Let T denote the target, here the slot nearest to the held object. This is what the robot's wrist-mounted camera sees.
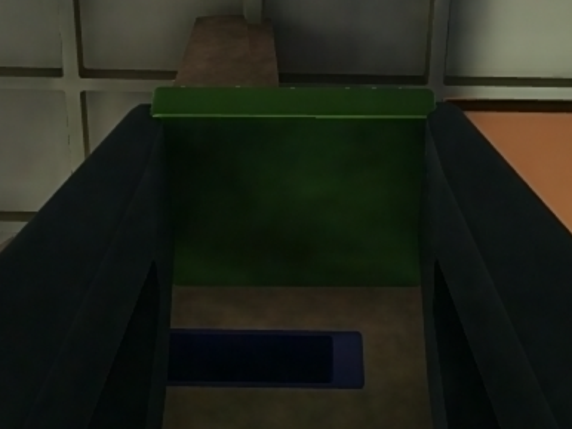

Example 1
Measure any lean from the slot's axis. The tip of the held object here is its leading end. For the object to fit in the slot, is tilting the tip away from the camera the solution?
No
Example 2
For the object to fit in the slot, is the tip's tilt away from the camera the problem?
Yes
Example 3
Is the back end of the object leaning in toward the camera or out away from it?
toward
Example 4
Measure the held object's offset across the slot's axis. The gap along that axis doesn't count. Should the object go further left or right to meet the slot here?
left
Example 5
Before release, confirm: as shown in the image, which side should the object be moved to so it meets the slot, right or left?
Left
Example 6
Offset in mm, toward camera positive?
-3.3 mm
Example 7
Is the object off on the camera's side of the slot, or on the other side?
the other side
